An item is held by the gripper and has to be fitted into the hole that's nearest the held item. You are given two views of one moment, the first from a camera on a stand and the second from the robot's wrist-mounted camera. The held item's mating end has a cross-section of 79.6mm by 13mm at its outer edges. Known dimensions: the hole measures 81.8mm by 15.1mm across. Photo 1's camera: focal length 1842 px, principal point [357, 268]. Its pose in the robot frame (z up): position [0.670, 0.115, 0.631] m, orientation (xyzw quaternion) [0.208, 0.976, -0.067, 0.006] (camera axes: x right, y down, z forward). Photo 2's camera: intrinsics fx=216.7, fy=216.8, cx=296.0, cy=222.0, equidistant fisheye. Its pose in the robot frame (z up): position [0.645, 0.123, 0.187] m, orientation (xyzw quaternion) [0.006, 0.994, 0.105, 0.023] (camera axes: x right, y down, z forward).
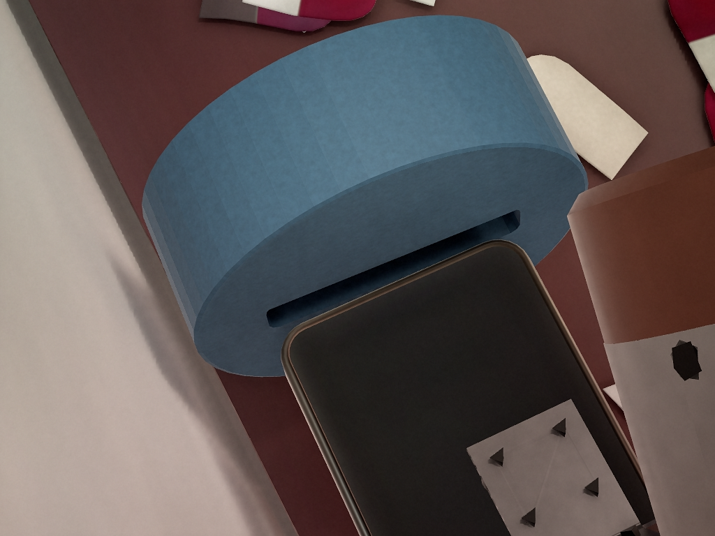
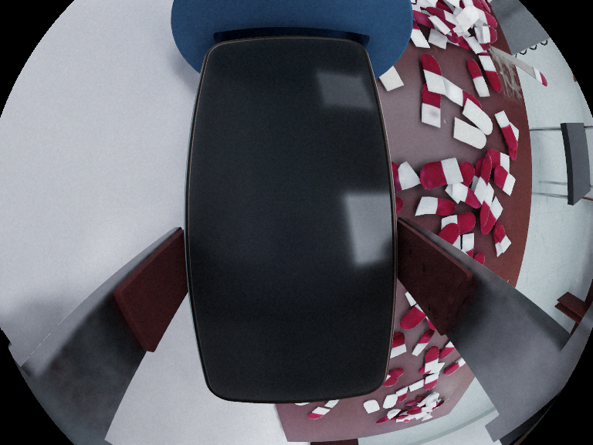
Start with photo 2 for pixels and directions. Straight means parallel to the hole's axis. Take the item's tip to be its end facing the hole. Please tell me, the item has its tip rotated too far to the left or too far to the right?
Too far to the left.

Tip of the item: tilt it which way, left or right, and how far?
2° to the right

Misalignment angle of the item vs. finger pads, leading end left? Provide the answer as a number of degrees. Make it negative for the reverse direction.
-1

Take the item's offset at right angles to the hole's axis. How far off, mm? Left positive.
2.7 mm

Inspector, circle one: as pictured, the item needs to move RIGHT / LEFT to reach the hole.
Right

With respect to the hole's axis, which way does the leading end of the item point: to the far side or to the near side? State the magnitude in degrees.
Near side, 1°

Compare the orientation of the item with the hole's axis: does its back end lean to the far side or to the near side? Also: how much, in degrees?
Far side, 1°
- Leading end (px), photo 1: [393, 287]
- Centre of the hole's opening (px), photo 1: [395, 269]
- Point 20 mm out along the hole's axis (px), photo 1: [421, 326]
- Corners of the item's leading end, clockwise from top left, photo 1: [284, 327], [499, 232], [498, 249], [288, 342]
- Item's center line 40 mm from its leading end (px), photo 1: [451, 403]
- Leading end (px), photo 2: [286, 42]
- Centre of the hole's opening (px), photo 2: [291, 37]
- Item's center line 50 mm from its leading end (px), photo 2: [287, 121]
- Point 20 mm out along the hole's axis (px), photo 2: [291, 61]
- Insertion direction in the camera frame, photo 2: [0.00, -1.00, 0.06]
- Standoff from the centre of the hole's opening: 5.4 mm
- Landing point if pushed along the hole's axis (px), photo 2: [286, 36]
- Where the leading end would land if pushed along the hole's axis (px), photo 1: [386, 272]

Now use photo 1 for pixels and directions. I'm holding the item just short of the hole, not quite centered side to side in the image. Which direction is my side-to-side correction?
Rightward.

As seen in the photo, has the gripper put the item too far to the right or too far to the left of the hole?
It has put it too far to the left.
